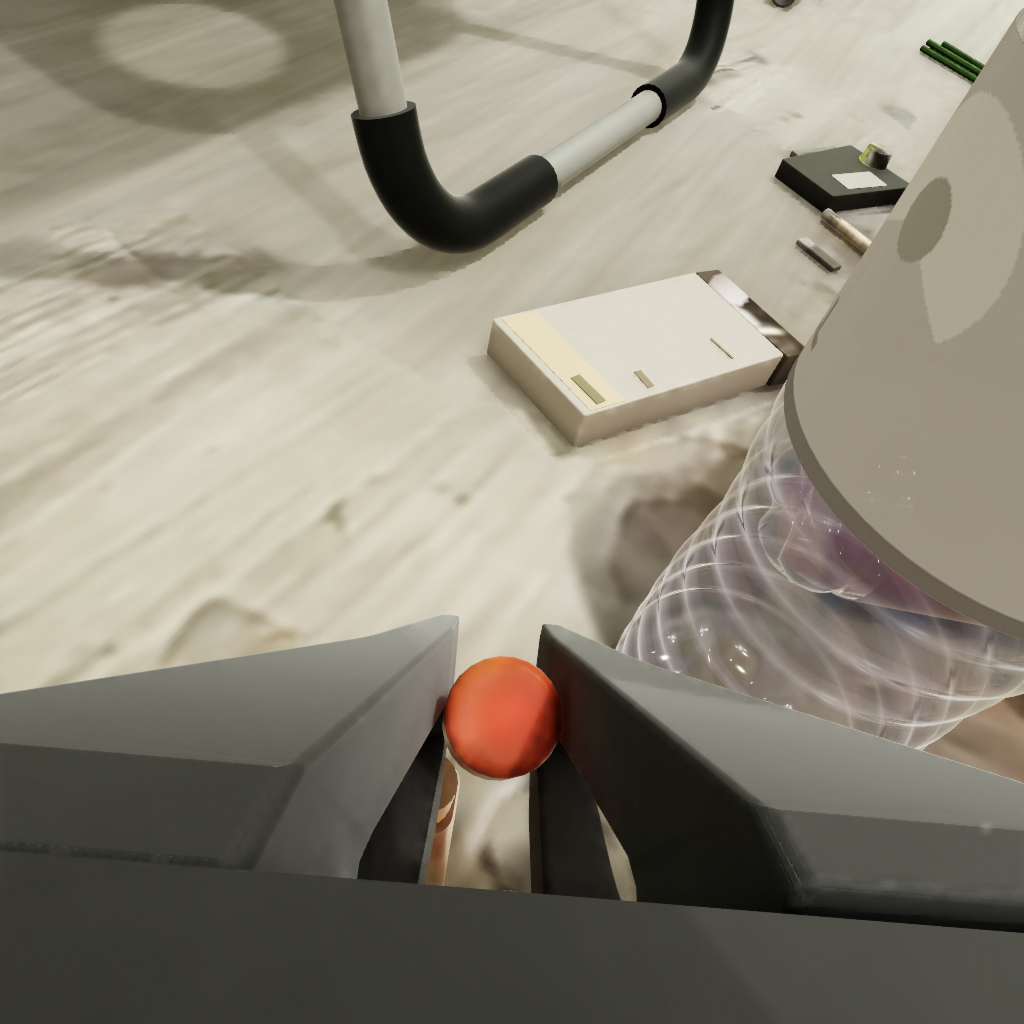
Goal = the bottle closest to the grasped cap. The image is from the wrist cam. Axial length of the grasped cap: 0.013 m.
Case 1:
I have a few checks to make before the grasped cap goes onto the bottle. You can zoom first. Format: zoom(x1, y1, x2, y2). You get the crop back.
zoom(300, 630, 610, 940)
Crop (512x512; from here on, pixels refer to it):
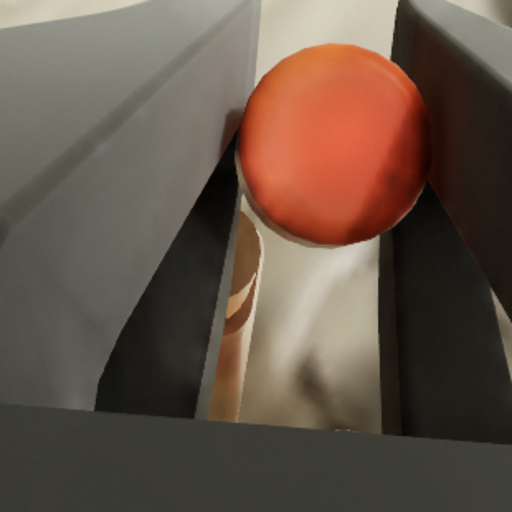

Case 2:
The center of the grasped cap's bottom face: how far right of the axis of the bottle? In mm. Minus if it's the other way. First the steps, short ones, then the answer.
Leading end at (324, 153), bottle at (212, 250)
Gap along the axis ≈ 35.4 mm
Pushed straight on, it lands at (265, 288)
Its miss has a component of 62.9 px right
Scale that way ≈ 10.54 px/mm
Offset = 62.9 / 10.54 = 6.0 mm
=> 6.0

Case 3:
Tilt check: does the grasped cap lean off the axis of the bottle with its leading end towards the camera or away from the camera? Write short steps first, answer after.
If it were straight, the grasped cap would be seen about 22° from end-on
It's seen about 5° from end-on
Its tail end leans 22 - 5 = 17° towards the camera, so its leading end points away from the camera
=> Away

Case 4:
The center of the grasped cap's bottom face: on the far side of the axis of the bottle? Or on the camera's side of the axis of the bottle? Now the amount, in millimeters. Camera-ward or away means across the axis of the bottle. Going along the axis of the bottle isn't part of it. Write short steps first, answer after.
Leading end at (324, 153), bottle at (212, 250)
Gap along the axis ≈ 35.4 mm
Pushed straight on, it lands at (265, 288)
Its miss has a component of 17.4 px towards the camera
Scale that way ≈ 10.9 px/mm
Offset = 17.4 / 10.9 = 1.6 mm
=> 1.6 mm to the camera's side

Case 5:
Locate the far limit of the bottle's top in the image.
(229, 203)

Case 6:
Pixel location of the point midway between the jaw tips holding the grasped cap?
(324, 52)

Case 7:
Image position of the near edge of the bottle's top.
(194, 298)

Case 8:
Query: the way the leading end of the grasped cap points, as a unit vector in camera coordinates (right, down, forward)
[-0.08, 0.34, 0.94]
